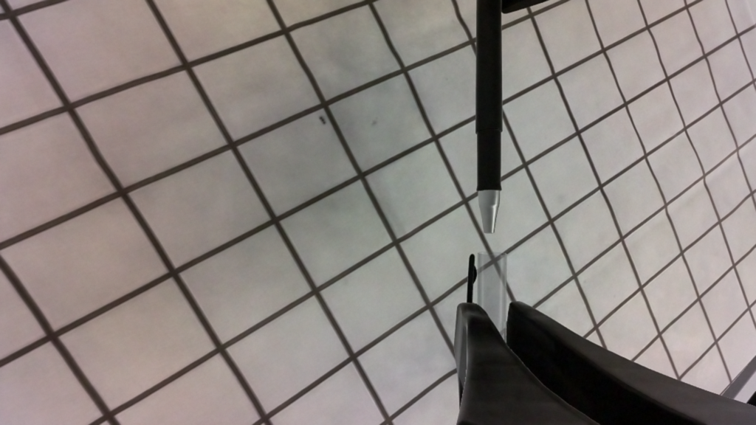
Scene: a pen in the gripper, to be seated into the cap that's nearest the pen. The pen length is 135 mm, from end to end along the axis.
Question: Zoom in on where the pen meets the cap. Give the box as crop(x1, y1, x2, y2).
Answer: crop(430, 130, 560, 260)
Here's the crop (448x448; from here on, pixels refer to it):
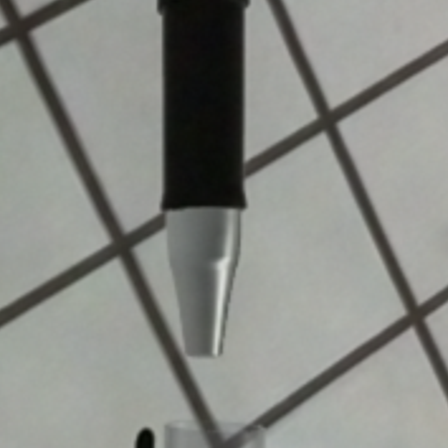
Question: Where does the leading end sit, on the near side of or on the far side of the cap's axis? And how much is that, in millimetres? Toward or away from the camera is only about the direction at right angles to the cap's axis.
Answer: Hard to tell from this view: somewhere between 3.0 mm to the near side and 7.0 mm to the far side. A closer look or another angle would help.
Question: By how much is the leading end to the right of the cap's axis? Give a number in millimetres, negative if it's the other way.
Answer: -1.0
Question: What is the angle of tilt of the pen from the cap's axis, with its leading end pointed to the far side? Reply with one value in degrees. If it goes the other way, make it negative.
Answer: -2
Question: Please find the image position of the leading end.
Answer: [203, 357]
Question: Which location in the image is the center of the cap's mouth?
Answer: [213, 426]
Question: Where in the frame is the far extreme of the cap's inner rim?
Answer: [213, 421]
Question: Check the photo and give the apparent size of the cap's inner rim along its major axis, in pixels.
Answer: 94
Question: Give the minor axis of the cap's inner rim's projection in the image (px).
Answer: 10
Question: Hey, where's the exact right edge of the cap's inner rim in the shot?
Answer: [261, 428]
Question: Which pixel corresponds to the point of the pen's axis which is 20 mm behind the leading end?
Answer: [202, 166]
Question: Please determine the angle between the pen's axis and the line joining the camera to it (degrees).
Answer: 89
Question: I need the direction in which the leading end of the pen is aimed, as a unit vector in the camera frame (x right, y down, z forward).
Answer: [-0.01, 1.00, -0.04]
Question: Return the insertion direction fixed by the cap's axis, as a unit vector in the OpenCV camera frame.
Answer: [-0.01, 1.00, 0.00]
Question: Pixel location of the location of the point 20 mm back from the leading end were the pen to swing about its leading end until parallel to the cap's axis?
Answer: [205, 165]
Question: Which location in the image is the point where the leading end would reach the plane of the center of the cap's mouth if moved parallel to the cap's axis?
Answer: [202, 422]
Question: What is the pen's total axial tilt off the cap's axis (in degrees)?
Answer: 2
